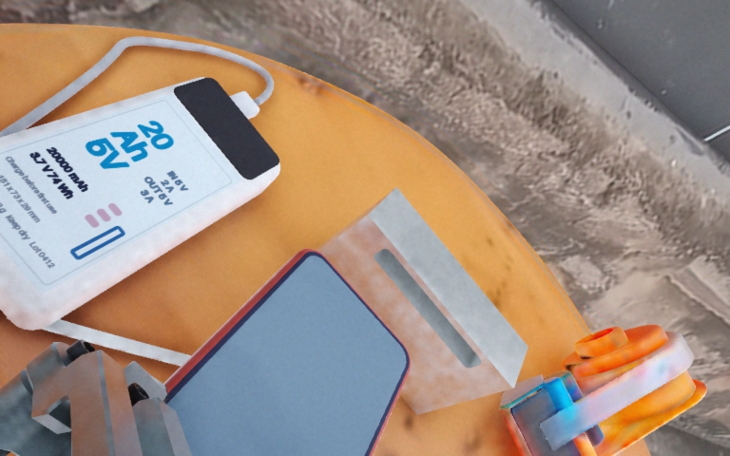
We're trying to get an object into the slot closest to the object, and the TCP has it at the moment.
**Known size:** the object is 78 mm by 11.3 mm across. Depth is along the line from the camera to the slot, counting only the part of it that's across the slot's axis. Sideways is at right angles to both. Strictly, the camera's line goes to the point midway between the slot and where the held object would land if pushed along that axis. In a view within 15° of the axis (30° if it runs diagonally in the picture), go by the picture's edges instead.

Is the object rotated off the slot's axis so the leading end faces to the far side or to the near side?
far side
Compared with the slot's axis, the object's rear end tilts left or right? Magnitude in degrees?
4° right
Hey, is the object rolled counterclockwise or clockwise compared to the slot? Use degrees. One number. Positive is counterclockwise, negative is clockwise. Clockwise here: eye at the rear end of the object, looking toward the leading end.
0
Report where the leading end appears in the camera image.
(359, 303)
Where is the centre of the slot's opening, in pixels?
(427, 309)
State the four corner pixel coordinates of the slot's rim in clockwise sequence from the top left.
(371, 256), (386, 246), (484, 363), (466, 369)
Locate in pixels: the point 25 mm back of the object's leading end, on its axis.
(337, 335)
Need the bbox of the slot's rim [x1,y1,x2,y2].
[371, 246, 484, 369]
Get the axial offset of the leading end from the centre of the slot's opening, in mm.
24
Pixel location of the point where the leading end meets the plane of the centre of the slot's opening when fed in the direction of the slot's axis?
(381, 276)
